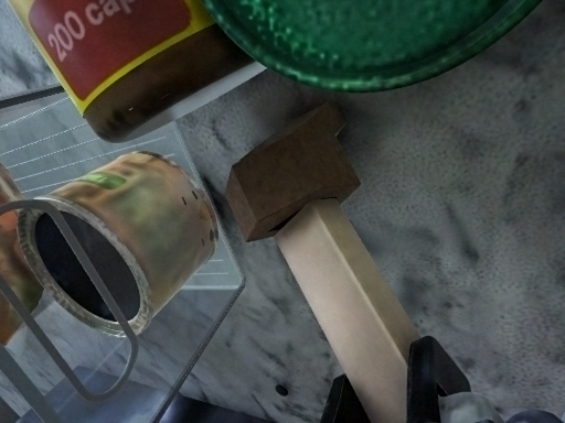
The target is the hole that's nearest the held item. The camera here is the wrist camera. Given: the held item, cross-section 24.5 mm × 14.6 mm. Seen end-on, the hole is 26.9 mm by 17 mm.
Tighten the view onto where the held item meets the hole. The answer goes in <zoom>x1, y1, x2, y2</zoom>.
<zoom>150, 123, 450, 423</zoom>
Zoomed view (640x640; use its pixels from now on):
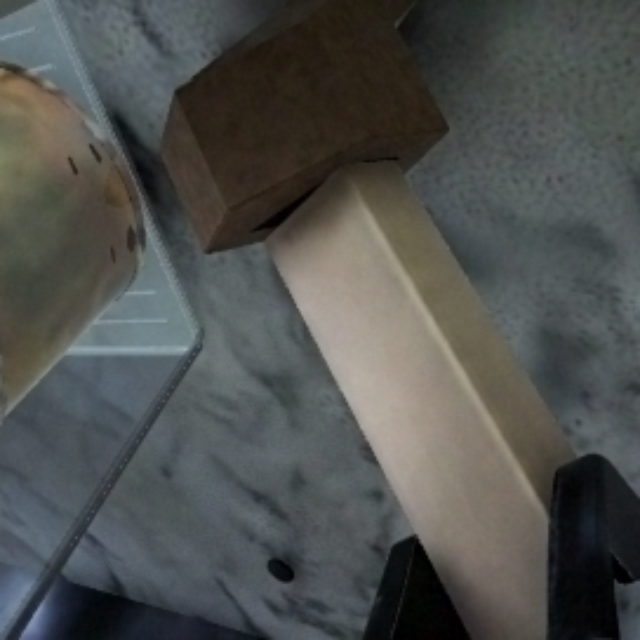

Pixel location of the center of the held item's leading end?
(327, 200)

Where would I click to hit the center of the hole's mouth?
(324, 194)

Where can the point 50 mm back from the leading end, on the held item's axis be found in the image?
(475, 461)

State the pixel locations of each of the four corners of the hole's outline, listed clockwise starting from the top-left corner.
(248, 232), (348, 163), (402, 155), (305, 220)

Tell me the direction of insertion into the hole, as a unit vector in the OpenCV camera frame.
[-0.41, -0.88, 0.23]

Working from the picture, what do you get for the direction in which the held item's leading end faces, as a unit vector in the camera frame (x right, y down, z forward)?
[-0.45, -0.82, 0.36]

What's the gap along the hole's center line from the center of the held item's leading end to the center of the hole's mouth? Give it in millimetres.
2 mm

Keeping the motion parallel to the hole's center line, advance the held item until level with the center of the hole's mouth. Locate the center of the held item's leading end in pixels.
(322, 190)

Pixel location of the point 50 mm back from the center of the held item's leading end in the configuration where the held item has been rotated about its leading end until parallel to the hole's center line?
(456, 467)

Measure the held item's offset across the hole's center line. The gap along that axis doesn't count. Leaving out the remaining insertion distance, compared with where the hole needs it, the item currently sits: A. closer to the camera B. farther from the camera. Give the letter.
A

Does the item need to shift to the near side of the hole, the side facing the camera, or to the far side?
far

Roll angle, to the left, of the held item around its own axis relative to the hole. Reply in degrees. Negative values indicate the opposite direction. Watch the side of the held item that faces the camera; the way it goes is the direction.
3

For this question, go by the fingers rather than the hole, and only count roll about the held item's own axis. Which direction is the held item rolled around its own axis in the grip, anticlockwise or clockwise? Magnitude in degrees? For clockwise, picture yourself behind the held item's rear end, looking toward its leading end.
Anticlockwise, 12°

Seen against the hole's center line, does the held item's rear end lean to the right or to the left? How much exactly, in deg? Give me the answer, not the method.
Right, 4°

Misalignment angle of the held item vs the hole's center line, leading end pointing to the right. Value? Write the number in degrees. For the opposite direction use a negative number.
-4

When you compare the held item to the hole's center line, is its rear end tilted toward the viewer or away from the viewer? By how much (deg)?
Toward, 7°

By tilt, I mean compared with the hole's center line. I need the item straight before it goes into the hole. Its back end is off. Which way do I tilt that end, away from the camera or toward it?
Away from the camera.
